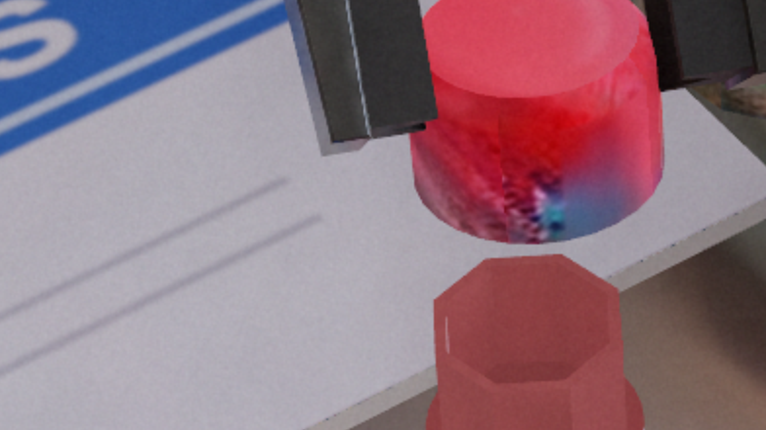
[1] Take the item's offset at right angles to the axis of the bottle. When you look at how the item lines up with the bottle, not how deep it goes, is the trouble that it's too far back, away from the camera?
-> Yes

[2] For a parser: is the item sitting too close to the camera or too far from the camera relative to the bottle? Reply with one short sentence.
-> It is too far from the camera.

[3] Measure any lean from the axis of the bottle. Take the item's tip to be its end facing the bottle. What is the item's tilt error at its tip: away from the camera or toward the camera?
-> The tip is off by 7° toward the camera.

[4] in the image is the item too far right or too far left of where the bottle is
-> too far right

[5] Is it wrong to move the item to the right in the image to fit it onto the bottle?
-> Yes
